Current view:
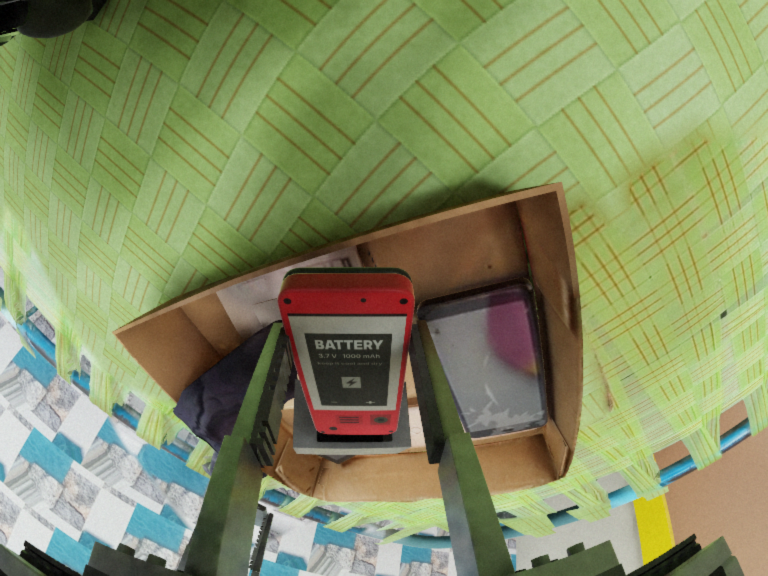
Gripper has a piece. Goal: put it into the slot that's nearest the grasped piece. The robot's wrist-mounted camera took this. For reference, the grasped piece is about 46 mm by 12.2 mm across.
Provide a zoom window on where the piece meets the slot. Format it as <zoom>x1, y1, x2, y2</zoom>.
<zoom>260, 200, 550, 490</zoom>
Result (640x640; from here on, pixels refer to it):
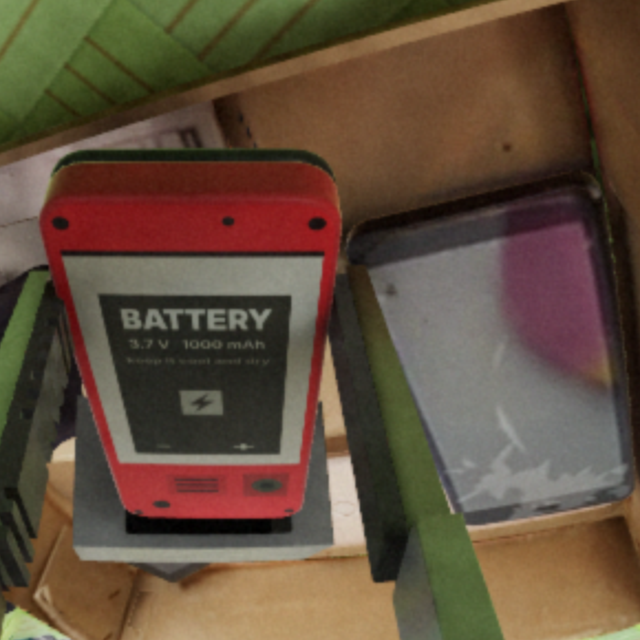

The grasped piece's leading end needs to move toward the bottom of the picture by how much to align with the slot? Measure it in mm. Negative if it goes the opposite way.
1.7

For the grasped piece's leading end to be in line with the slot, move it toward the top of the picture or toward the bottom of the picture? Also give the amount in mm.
Down, 1.7 mm

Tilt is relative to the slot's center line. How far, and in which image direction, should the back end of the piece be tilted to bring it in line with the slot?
9° to the right

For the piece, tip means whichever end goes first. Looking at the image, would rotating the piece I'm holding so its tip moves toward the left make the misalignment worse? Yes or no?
No

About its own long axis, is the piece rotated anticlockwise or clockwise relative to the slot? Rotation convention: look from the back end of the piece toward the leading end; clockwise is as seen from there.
Clockwise

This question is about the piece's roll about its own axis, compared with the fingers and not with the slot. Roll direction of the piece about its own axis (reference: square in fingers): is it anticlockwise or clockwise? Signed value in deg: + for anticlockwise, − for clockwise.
-2

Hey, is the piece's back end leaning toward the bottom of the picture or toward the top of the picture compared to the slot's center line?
Up

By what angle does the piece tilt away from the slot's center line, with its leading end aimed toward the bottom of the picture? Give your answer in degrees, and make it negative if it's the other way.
14
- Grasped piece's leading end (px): (213, 499)
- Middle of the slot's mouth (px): (209, 512)
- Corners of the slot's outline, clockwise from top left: (124, 488), (289, 489), (292, 532), (124, 534)
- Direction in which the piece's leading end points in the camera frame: [-0.03, 0.75, 0.66]

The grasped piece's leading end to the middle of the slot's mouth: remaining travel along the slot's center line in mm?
Unclear from nearly end-on: probably 0 to 22 mm. A look from the side would help.
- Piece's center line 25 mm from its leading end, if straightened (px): (225, 480)
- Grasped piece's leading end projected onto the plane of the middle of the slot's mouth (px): (208, 506)
